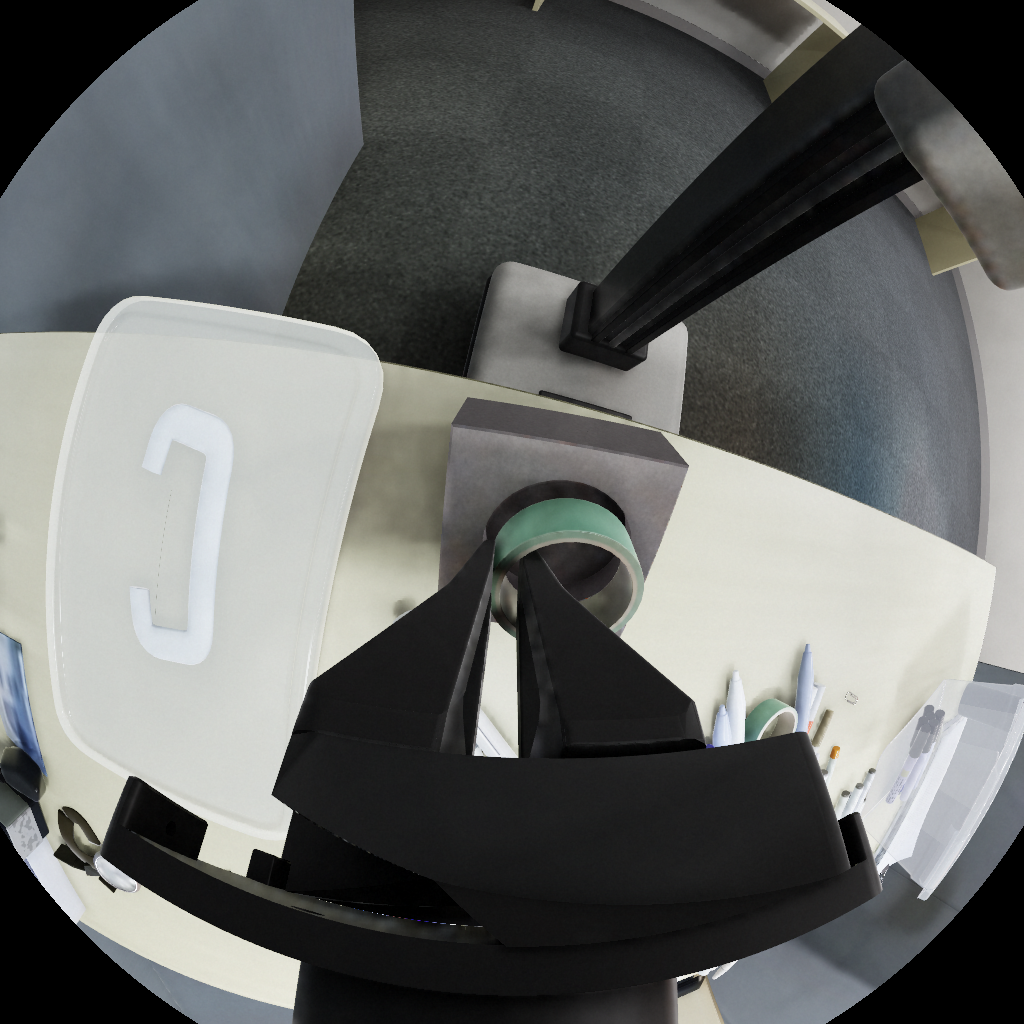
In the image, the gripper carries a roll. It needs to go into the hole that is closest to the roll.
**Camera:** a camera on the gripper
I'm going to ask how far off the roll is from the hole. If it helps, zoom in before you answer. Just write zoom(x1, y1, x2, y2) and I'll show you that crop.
zoom(430, 400, 680, 650)
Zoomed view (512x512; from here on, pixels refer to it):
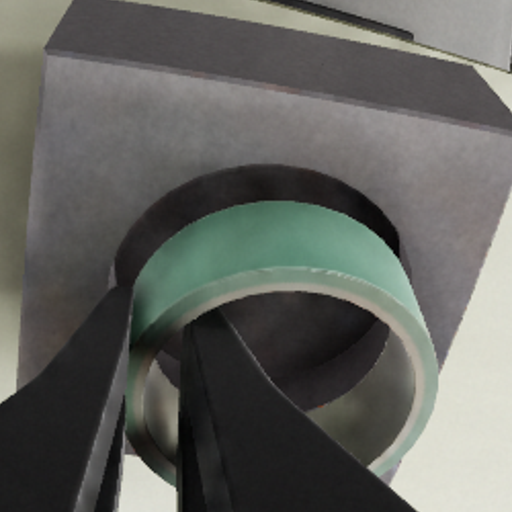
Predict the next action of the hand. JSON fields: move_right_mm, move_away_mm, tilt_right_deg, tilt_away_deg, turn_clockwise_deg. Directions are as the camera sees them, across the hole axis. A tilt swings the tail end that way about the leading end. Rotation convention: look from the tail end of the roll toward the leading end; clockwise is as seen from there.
{"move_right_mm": -1.0, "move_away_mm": -2.3, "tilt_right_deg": -1, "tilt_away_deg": -1, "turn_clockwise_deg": 0}
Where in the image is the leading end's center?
(270, 328)
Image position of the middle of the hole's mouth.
(261, 304)
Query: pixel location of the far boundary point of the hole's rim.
(271, 417)
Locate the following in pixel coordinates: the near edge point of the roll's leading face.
(258, 200)
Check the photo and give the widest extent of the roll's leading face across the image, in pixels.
288
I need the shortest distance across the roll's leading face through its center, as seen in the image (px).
231
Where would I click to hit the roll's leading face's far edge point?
(279, 432)
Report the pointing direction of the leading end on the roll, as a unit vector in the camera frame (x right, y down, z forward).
[0.02, -0.50, 0.87]
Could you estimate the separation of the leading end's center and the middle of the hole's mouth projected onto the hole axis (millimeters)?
3.2
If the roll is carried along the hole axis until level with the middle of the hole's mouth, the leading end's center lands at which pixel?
(269, 316)
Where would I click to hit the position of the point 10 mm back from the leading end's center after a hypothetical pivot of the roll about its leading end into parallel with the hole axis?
(274, 371)
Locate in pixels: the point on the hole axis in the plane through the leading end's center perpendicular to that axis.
(262, 316)
